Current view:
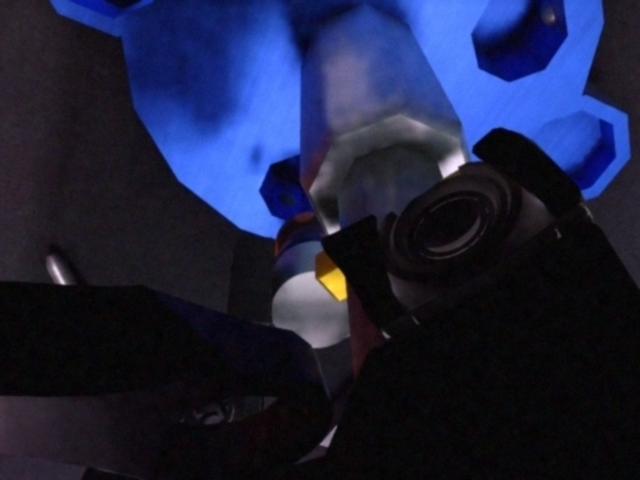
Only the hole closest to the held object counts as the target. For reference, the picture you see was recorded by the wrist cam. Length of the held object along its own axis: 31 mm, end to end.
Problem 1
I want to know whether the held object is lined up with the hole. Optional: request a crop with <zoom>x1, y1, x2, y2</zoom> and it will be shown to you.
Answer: <zoom>170, 110, 450, 390</zoom>
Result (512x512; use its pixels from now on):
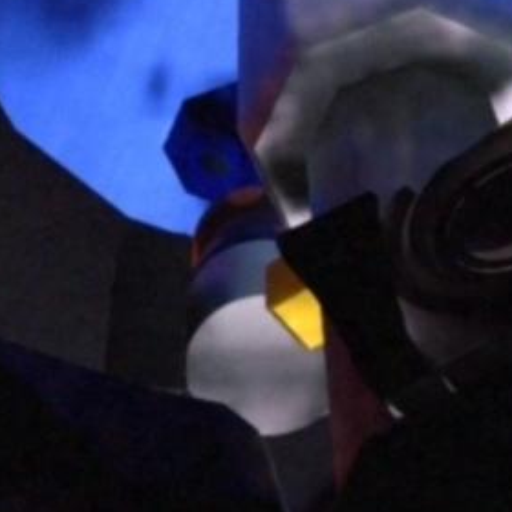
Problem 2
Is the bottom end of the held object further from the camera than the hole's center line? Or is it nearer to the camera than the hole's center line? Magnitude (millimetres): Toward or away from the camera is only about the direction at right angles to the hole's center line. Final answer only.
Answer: 11.5 mm further
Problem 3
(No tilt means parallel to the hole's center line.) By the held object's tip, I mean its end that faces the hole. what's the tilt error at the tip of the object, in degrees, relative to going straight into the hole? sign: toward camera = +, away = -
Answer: -10.4°
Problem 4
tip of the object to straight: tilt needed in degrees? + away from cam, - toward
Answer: -10.4°
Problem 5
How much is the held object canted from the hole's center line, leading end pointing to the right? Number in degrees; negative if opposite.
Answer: -0.9
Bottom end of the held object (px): (259, 243)
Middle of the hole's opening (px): (239, 148)
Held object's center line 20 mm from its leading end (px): (264, 316)
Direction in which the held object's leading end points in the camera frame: [-0.04, -0.43, 0.90]
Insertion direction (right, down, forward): [-0.02, -0.58, 0.81]
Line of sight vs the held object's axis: 25.6°
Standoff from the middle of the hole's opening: 5.5 mm
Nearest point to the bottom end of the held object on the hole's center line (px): (239, 170)
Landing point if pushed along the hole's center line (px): (258, 219)
